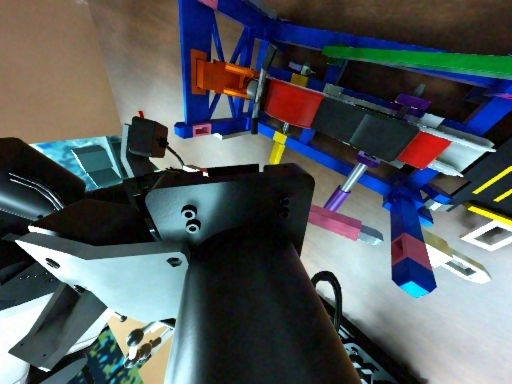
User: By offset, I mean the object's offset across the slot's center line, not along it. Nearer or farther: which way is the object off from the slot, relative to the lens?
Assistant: Farther

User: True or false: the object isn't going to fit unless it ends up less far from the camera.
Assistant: True

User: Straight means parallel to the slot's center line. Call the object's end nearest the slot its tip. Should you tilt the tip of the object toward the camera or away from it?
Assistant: away

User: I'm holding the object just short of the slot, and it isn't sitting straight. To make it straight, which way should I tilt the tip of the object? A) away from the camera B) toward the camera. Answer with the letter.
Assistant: A

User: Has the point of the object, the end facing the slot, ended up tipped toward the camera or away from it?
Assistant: Toward the camera

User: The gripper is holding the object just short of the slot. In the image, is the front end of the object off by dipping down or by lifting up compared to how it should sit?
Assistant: up

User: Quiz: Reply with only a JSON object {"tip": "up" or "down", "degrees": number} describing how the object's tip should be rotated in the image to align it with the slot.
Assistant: {"tip": "down", "degrees": 14}
